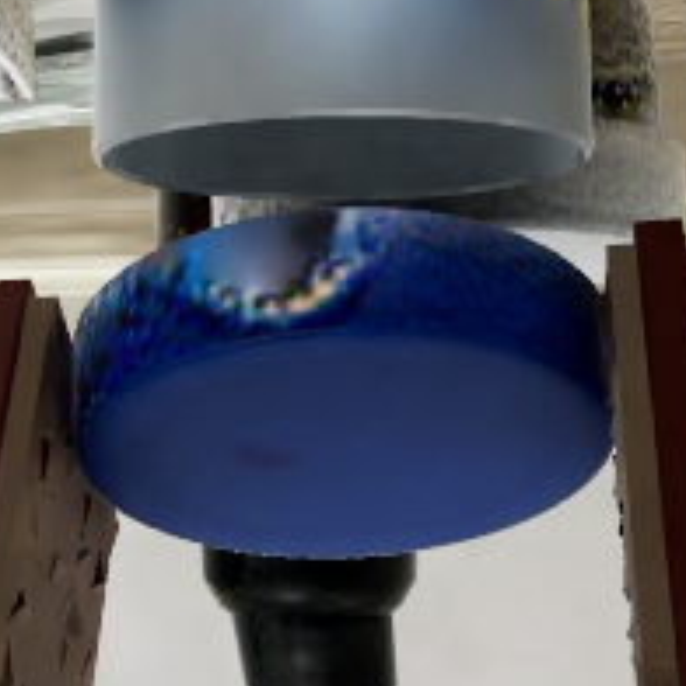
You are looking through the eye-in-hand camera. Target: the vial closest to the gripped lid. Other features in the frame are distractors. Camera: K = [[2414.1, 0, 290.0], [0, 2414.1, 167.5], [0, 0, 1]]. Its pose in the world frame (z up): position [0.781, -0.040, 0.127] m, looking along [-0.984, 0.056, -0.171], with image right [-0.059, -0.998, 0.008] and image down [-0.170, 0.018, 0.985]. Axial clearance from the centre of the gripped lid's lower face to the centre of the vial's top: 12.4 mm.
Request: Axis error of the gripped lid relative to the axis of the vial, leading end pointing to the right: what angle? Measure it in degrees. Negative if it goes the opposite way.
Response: -2

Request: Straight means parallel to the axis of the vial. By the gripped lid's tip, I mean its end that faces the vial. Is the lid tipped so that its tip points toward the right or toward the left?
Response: Its tip points toward the left.

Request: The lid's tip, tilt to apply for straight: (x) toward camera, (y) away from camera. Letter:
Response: x

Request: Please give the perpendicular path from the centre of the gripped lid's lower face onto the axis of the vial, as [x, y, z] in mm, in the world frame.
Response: [7.5, -0.5, 0.0]

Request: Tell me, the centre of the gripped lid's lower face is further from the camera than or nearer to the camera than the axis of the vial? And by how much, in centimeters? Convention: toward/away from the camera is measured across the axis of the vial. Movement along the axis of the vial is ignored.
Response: Further, 0.8 cm

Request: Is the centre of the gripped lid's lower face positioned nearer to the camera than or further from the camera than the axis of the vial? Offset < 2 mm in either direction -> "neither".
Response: Further

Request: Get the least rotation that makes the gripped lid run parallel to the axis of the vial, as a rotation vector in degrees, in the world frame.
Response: [-3, -22, 0]

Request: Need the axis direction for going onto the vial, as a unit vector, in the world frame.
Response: [0.00, 0.00, -1.00]

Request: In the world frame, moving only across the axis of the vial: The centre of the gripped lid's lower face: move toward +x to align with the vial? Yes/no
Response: Yes

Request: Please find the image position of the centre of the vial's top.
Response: [342, 162]

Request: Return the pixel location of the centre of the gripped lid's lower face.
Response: [341, 341]

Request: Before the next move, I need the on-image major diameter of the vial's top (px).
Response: 498 px

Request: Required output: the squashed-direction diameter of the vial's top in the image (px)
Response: 86 px

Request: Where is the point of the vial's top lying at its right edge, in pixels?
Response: [595, 159]

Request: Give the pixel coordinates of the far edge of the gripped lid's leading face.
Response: [345, 454]

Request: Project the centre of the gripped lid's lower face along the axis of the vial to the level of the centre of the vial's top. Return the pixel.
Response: [339, 179]

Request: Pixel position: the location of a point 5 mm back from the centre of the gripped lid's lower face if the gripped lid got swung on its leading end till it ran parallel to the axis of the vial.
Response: [342, 408]
